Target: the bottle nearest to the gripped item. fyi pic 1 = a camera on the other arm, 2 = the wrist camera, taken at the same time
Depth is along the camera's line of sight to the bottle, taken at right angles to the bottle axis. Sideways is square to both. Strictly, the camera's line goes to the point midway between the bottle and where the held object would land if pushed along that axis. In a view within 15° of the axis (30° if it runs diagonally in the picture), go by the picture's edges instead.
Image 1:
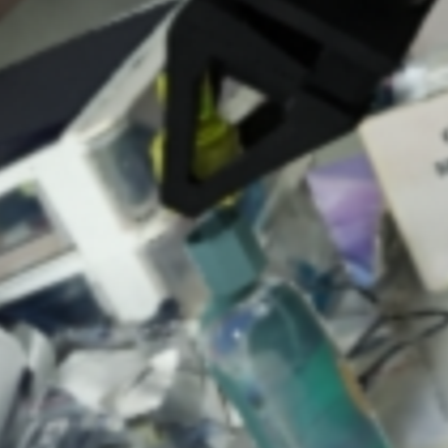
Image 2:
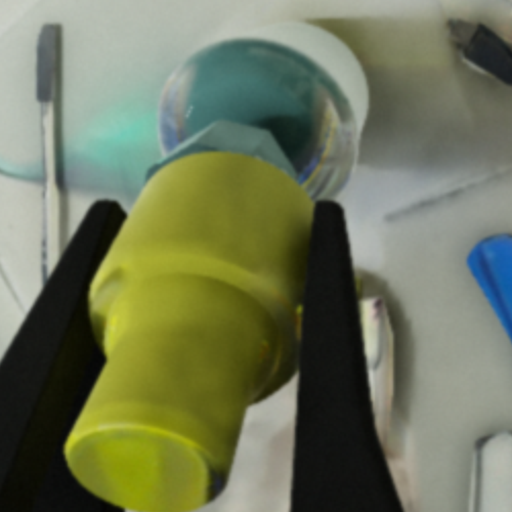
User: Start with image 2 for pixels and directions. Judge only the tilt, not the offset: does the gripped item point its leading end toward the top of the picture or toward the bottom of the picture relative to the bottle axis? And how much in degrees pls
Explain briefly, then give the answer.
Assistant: Leading end at [230, 234]
30 mm back along its center line: [183, 364]
If it were straight, that would be at [182, 308]
The difference has a component of 59.1 px toward the bottom of the picture
At about 7.62 px/mm, that's 59.1 / 7.62 = 7.8 mm
Its rear end leans asin(7.8 / 30) = 15° that way, so its leading end points toward the top of the picture
Final answer: 15° up
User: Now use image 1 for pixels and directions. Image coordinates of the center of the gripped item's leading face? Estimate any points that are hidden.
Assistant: [205, 196]
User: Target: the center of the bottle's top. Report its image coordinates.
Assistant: [212, 226]
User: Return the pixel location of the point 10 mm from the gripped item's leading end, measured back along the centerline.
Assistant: [200, 171]
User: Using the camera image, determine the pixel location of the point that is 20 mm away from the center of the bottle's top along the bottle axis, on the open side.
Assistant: [188, 181]
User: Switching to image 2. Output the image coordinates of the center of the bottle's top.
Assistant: [207, 214]
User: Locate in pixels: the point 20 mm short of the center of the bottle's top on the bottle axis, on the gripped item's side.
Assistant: [176, 253]
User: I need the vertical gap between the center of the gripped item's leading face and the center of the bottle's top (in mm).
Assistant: 10.2
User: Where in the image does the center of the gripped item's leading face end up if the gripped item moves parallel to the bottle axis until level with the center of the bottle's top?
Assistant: [242, 215]
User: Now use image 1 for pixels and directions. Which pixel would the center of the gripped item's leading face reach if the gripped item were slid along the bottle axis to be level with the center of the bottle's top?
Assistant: [217, 219]
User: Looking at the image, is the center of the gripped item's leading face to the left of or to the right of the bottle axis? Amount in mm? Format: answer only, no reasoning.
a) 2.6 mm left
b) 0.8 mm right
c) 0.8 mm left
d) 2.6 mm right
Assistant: d
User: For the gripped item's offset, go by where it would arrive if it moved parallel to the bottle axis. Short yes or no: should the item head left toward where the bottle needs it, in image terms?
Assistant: Yes
